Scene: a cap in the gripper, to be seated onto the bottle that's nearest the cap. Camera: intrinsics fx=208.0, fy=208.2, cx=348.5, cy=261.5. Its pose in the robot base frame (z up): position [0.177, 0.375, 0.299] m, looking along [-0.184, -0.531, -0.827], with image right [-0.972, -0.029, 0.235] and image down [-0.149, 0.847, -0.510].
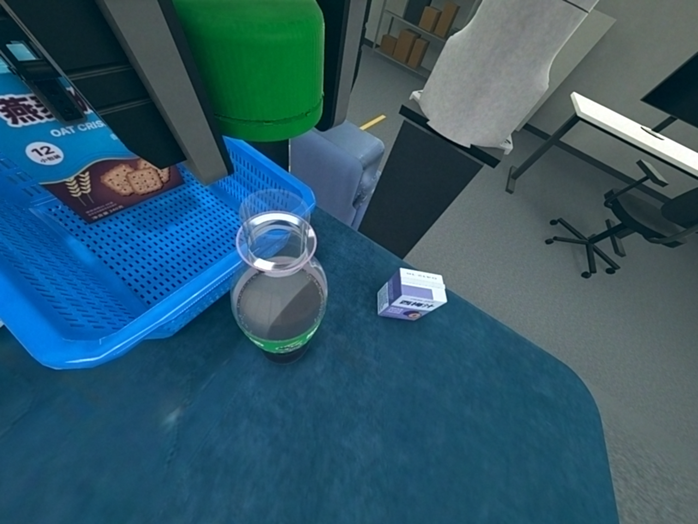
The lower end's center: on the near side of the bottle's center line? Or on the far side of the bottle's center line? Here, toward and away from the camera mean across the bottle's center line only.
far side
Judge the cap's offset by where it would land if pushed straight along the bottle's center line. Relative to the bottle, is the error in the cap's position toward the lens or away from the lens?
Away from the lens
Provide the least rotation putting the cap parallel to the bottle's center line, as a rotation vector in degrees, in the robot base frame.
[4, -4, 0]
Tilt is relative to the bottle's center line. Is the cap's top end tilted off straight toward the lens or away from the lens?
Toward the lens, 3 degrees.
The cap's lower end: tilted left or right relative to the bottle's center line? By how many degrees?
5 degrees right
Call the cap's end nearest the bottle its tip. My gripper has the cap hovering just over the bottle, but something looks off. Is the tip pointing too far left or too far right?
Too far right.
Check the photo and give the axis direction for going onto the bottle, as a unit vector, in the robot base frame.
[0.00, 0.00, -1.00]
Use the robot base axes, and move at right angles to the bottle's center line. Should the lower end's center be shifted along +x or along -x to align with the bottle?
-x
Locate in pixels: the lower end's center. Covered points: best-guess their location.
[257, 101]
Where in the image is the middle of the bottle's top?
[276, 212]
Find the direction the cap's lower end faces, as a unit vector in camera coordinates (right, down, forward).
[-0.17, 0.45, 0.88]
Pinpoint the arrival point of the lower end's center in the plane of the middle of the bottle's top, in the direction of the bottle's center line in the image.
[269, 205]
